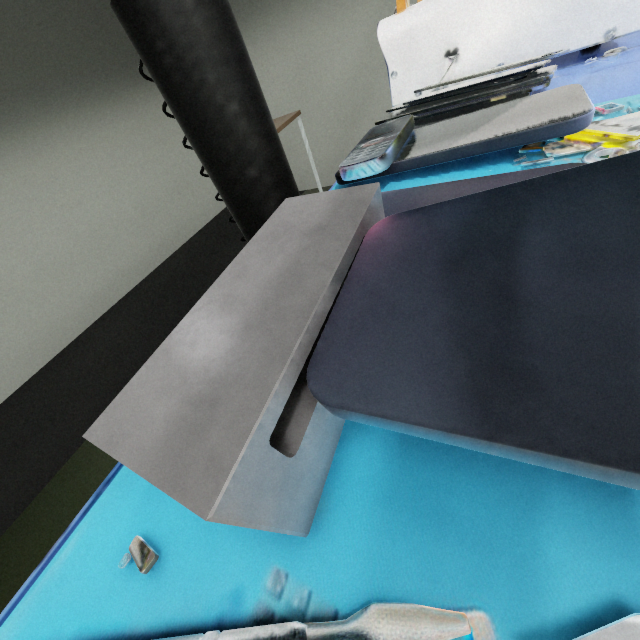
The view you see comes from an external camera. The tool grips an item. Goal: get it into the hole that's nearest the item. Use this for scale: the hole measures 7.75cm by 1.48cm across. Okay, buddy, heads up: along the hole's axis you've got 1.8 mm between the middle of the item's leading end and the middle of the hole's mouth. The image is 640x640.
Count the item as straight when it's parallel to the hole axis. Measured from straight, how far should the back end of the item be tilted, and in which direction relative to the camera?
7.1°, away from the camera

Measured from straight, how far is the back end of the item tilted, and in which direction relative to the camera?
7.1°, toward the camera

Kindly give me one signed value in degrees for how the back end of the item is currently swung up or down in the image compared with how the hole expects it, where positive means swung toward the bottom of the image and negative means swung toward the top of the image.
-5.7°

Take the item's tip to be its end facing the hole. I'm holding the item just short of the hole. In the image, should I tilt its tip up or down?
Up

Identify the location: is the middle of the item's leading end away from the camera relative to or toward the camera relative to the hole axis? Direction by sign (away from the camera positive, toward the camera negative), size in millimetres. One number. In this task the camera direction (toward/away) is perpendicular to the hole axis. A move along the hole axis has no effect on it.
2.5

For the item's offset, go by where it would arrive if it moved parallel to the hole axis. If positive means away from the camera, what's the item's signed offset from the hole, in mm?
+2.5 mm

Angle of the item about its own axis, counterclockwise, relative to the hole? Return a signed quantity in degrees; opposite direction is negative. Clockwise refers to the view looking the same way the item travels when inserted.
1.4

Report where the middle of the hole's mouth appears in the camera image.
(336, 326)

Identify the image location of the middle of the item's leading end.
(346, 297)

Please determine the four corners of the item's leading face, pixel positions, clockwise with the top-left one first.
(367, 226), (375, 248), (318, 395), (299, 377)

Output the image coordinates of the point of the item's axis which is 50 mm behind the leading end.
(557, 281)

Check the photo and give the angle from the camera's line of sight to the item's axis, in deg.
60.4 degrees

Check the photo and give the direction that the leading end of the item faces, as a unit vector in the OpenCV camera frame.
[-0.81, 0.02, 0.58]

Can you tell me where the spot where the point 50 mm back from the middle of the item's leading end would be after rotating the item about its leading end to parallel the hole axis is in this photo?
(549, 307)

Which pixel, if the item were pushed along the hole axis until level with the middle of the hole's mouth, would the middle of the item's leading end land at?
(341, 297)

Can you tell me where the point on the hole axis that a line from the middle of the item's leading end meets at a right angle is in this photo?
(341, 326)
